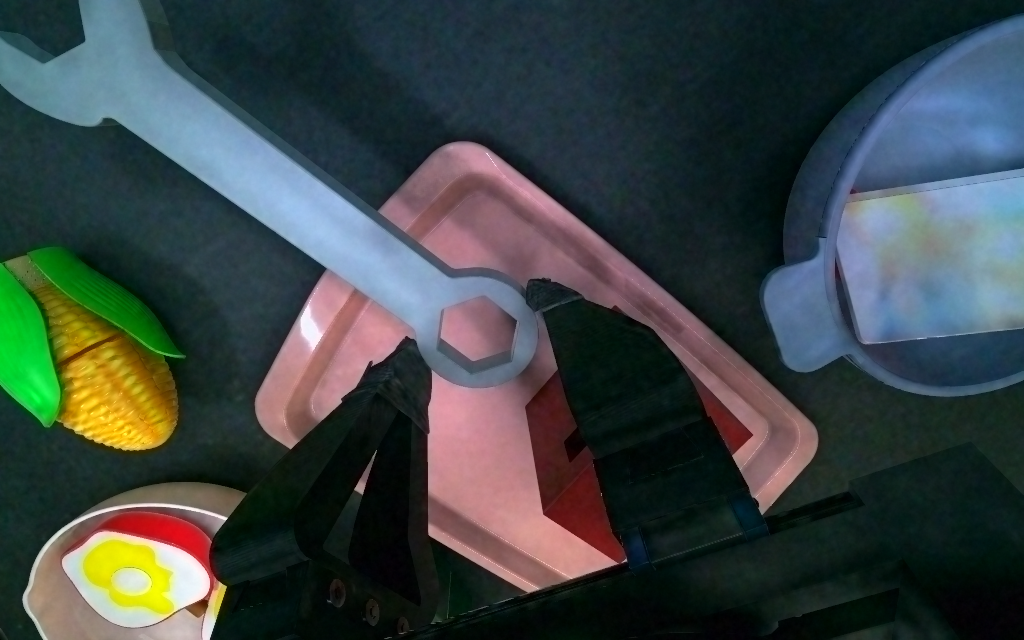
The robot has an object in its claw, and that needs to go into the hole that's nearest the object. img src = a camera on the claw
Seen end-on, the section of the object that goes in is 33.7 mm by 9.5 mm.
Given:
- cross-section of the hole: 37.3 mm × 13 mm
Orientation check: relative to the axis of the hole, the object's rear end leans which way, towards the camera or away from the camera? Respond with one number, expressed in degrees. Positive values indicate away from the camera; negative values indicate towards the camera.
-1
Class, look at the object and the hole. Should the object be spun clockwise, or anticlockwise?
anticlockwise
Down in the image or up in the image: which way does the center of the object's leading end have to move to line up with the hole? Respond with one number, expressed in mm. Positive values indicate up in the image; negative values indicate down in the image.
+2.2
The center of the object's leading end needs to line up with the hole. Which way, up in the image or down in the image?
up
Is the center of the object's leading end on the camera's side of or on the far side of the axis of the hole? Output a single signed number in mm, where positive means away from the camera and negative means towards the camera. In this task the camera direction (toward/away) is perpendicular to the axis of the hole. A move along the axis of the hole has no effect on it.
+4.3
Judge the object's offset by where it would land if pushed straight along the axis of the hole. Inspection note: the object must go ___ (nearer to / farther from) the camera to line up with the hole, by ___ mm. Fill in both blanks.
Nearer to, 4.3 mm
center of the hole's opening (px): x=603, y=412
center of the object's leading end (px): x=524, y=362
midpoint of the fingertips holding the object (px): x=474, y=317
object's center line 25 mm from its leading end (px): x=462, y=317
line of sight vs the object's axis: 72°
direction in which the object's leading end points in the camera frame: [0.77, 0.58, 0.25]
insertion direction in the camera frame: [0.78, 0.59, 0.23]
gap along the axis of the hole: 30.7 mm
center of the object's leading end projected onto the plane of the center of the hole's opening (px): x=594, y=414
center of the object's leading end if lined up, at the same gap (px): x=531, y=359
